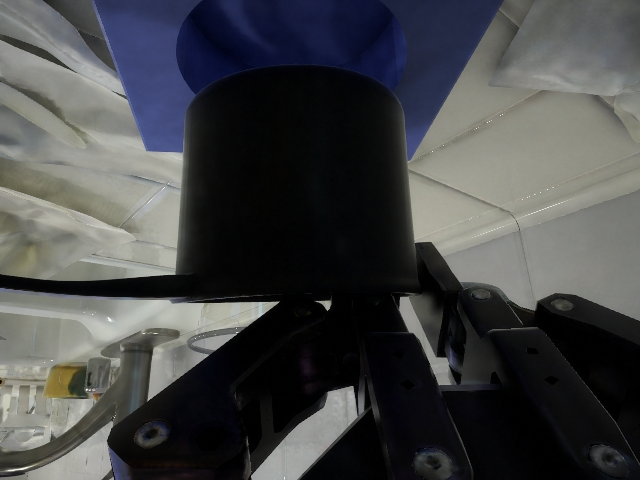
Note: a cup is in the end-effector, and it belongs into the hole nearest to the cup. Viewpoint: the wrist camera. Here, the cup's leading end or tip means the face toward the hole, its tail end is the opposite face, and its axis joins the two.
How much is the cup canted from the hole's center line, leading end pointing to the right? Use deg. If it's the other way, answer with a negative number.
-1
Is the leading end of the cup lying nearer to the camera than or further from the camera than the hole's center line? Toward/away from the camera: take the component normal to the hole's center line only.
further
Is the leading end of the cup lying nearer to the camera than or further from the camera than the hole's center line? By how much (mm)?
further, 6.6 mm
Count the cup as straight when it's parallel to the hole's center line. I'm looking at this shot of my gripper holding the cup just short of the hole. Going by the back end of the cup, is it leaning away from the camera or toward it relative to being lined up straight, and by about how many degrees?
Away from the camera, 12°
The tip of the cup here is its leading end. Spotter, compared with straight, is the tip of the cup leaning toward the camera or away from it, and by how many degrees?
Toward the camera, 12°
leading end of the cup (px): (294, 111)
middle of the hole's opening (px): (293, 68)
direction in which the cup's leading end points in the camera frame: [-0.04, -0.99, 0.15]
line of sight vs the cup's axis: 67°
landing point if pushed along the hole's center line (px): (294, 82)
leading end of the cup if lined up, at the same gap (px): (293, 98)
